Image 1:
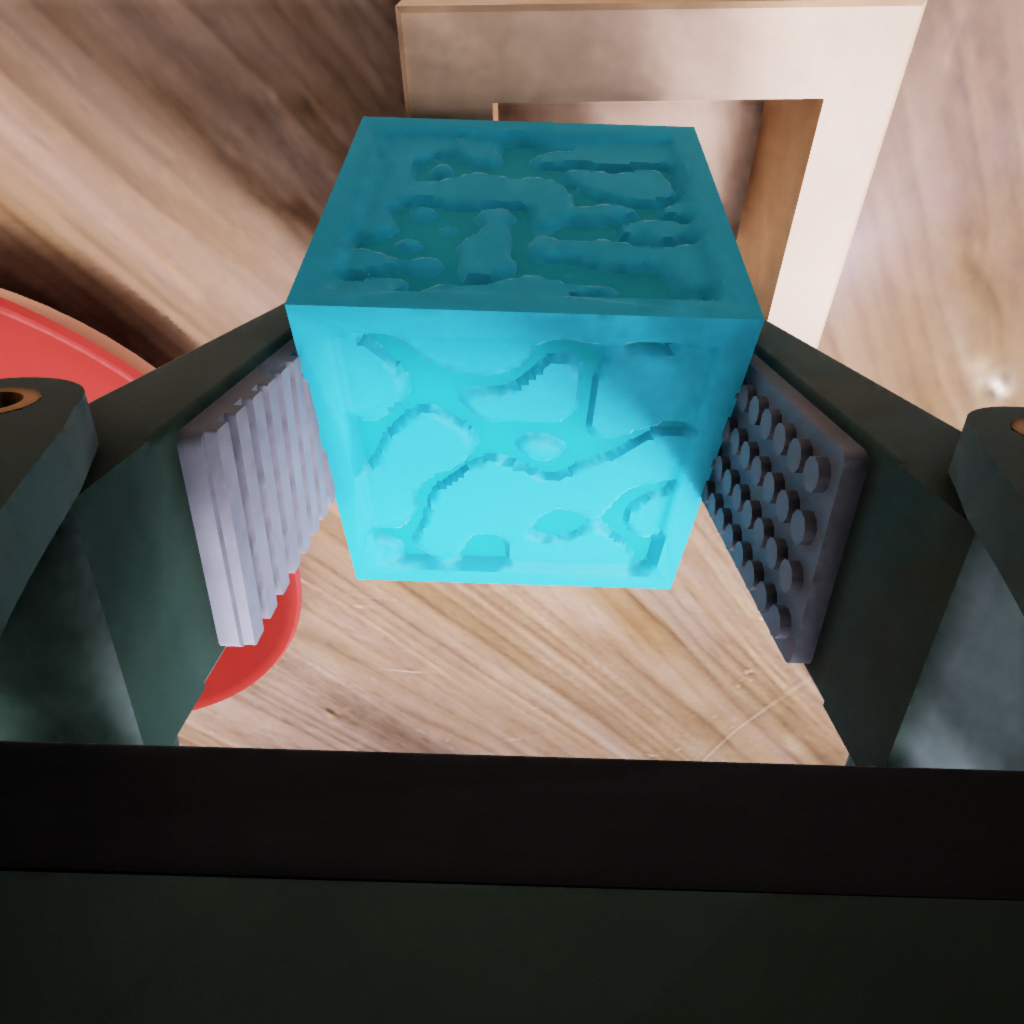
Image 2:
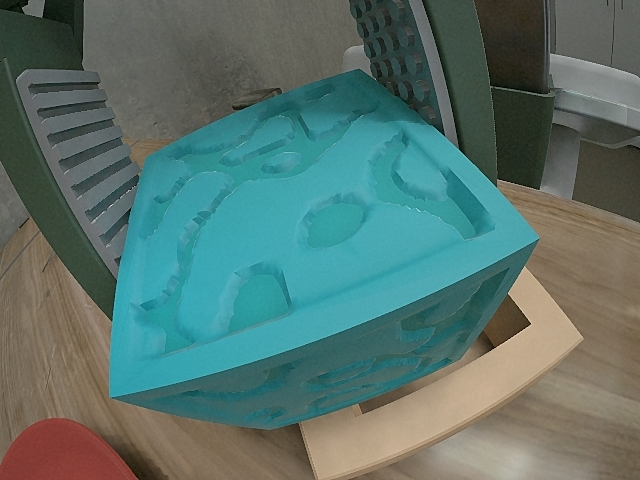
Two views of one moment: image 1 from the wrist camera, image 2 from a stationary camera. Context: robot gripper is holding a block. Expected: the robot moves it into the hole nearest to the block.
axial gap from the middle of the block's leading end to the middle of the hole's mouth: 5.7 mm
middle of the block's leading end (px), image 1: (523, 272)
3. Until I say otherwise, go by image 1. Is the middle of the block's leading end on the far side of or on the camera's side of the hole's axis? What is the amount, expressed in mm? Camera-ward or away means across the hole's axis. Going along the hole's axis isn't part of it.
camera's side, 5.3 mm
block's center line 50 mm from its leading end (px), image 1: (518, 476)
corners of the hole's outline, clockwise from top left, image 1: (492, 102), (823, 98), (750, 385), (500, 386)
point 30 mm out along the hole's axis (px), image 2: (402, 220)
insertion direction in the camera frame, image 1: [0.01, -0.67, 0.74]
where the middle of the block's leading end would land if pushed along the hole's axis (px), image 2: (338, 323)
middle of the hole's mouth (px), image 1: (639, 263)
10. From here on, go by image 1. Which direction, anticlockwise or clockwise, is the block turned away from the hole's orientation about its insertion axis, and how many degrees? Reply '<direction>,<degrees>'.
clockwise,2
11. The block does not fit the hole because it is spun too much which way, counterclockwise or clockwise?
clockwise
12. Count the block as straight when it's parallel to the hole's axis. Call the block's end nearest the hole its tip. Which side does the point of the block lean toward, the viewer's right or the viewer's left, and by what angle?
The viewer's right, 2°
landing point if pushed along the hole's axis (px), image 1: (523, 259)
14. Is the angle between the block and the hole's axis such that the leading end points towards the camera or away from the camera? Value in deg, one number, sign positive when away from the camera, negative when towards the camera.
-7
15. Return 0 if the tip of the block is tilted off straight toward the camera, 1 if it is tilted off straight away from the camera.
0
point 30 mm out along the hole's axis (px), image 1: (664, 342)
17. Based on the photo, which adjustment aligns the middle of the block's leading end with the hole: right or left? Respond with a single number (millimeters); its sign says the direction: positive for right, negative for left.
20.8
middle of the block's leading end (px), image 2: (334, 314)
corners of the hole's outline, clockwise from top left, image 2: (301, 268), (436, 211), (531, 324), (355, 417)
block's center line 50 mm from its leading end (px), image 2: (263, 174)
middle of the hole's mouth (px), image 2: (407, 296)
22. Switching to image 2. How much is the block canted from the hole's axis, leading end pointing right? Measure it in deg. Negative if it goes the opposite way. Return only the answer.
-1
